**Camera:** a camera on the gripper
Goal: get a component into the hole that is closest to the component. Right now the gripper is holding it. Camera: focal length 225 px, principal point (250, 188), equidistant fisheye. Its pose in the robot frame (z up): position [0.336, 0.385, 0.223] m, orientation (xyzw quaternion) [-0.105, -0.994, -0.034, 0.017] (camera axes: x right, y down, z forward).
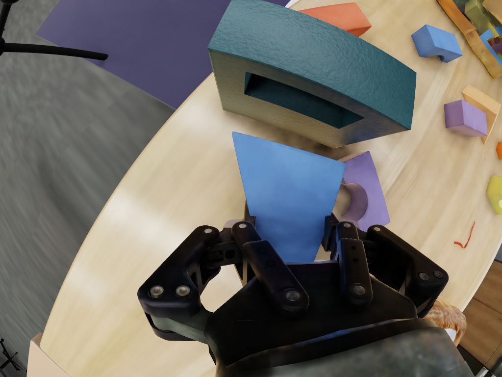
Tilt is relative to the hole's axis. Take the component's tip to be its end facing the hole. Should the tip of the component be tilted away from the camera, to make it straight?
Yes
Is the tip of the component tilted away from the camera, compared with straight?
No
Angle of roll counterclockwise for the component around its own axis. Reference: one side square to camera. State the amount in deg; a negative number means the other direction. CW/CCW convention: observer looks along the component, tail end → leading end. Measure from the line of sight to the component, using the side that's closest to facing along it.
-10.0
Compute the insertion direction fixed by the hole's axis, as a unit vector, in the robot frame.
[-0.50, -0.87, 0.00]
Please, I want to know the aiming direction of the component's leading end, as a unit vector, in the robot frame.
[-0.44, -0.89, 0.13]
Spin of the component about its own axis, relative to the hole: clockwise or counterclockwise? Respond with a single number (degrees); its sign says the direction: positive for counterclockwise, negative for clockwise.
-0.1
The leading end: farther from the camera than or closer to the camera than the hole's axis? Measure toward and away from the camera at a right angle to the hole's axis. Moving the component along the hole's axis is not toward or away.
farther
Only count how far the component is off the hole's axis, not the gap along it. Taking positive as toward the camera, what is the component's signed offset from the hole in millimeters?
-10.4 mm
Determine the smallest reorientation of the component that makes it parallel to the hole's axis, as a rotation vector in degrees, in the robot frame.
[6, -4, -3]
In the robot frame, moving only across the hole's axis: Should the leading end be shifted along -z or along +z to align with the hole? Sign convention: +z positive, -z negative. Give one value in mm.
10.2
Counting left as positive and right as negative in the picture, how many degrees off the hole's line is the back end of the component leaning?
-2.3°
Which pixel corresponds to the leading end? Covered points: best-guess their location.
(287, 146)
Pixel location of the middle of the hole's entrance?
(300, 102)
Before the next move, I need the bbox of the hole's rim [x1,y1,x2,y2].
[243, 71, 365, 129]
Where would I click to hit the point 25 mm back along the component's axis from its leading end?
(277, 182)
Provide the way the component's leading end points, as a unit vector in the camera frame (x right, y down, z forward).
[0.25, -0.95, -0.18]
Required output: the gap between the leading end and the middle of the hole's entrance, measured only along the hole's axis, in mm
28.9
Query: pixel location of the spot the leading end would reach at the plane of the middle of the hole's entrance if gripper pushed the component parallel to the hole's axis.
(298, 108)
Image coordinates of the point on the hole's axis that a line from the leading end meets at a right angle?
(287, 143)
